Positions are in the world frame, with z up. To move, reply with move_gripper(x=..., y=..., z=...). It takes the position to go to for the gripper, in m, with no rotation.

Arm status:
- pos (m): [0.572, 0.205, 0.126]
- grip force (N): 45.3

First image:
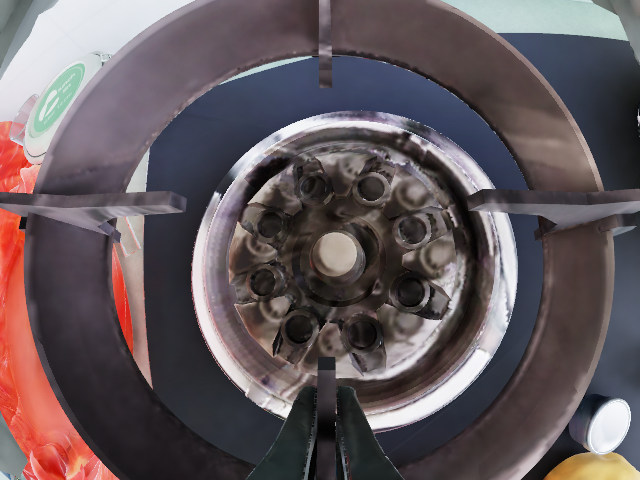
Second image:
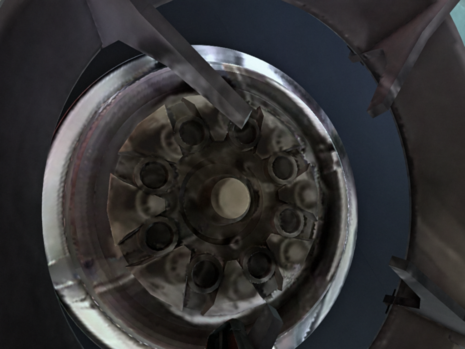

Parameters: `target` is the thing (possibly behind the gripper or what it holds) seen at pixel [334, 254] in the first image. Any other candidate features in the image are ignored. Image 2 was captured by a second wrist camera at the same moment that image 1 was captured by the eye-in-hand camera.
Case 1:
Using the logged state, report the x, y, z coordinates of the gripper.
[0.572, 0.205, 0.126]
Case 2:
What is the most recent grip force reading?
45.3 N
